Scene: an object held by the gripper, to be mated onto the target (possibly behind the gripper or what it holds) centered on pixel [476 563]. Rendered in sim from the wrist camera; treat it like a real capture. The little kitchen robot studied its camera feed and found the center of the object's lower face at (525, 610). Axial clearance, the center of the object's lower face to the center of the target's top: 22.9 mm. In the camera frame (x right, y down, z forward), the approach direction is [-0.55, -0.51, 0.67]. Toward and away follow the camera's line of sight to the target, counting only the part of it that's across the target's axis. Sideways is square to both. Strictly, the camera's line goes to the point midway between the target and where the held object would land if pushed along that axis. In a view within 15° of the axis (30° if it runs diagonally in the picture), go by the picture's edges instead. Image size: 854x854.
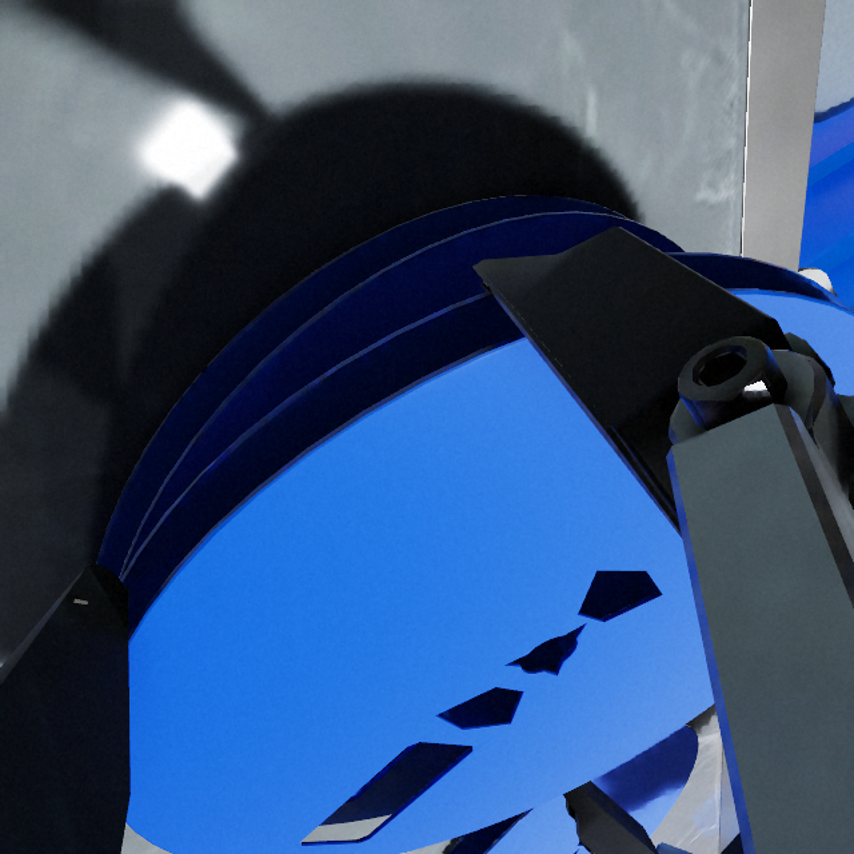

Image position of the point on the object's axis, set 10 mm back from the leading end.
(545, 648)
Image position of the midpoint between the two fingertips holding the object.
(293, 424)
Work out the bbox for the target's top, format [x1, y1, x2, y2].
[101, 212, 729, 825]
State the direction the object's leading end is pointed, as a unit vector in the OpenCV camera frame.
[-0.36, -0.64, 0.68]
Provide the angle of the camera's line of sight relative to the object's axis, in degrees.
62
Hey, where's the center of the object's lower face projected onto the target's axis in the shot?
(535, 625)
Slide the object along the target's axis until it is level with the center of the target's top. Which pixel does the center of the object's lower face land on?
(465, 547)
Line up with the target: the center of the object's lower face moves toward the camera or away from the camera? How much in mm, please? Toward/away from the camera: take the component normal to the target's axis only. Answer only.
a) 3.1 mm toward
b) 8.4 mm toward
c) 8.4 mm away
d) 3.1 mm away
c
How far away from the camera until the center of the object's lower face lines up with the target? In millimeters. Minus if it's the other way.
8.4
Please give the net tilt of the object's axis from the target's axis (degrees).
13
